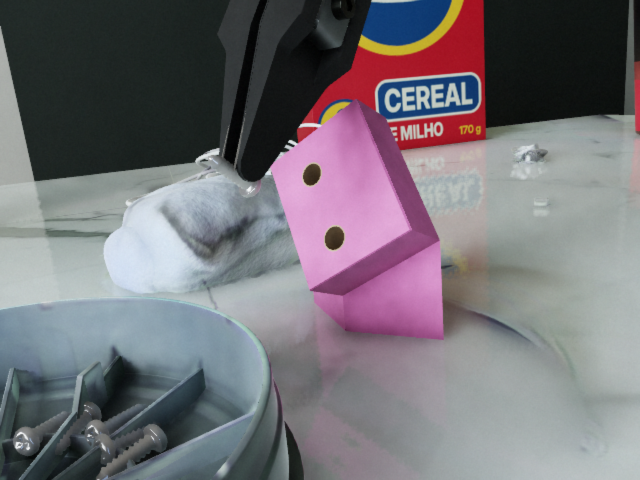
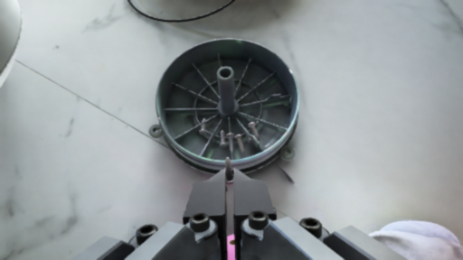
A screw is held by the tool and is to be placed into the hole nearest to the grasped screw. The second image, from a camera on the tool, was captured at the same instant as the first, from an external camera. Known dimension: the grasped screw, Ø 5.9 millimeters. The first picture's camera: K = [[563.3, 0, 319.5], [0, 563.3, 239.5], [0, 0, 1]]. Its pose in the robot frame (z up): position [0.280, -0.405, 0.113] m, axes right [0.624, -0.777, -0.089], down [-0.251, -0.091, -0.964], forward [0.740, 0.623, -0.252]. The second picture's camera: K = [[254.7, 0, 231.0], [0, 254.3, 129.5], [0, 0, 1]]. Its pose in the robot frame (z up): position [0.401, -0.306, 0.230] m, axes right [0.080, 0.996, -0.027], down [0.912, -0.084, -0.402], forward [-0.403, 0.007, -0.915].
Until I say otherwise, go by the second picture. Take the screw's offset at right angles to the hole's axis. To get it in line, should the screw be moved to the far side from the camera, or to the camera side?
To the far side from the camera, 6.2 mm.
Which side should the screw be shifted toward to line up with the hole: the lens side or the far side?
the far side
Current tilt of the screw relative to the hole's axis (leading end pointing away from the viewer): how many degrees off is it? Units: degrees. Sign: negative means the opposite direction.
13
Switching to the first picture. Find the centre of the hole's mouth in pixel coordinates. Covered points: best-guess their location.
[334, 238]
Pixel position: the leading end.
[253, 188]
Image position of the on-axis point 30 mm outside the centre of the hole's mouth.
[261, 217]
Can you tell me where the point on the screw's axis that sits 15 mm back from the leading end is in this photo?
[209, 157]
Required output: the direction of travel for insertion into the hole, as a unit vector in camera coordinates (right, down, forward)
[0.61, 0.16, 0.78]
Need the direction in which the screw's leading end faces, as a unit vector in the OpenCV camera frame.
[0.55, 0.37, 0.75]
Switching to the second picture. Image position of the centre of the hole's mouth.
[235, 242]
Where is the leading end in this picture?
[230, 183]
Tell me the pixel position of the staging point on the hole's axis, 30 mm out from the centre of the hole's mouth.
[231, 189]
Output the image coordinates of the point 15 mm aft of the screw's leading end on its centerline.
[227, 157]
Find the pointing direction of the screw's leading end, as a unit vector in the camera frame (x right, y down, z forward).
[0.08, 0.97, 0.22]
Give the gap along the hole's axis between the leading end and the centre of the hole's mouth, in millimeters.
34.5 mm
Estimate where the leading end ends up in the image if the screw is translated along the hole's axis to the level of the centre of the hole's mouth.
[235, 247]
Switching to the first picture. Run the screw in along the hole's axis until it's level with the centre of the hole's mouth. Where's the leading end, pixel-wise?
[338, 216]
